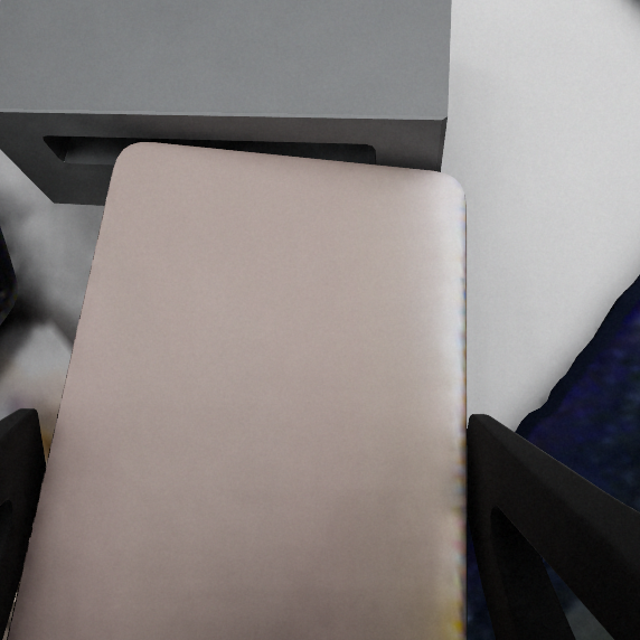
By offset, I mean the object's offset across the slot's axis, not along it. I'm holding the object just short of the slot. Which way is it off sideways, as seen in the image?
Right.
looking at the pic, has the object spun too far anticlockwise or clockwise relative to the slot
clockwise
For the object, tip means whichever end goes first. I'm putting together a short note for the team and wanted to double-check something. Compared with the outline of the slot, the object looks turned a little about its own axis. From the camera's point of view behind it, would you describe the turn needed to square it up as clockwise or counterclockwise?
Counterclockwise
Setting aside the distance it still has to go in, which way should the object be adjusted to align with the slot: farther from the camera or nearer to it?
Farther
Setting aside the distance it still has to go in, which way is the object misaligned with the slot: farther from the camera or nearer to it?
Nearer
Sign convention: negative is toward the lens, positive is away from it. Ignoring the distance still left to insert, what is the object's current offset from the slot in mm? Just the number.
-4.9
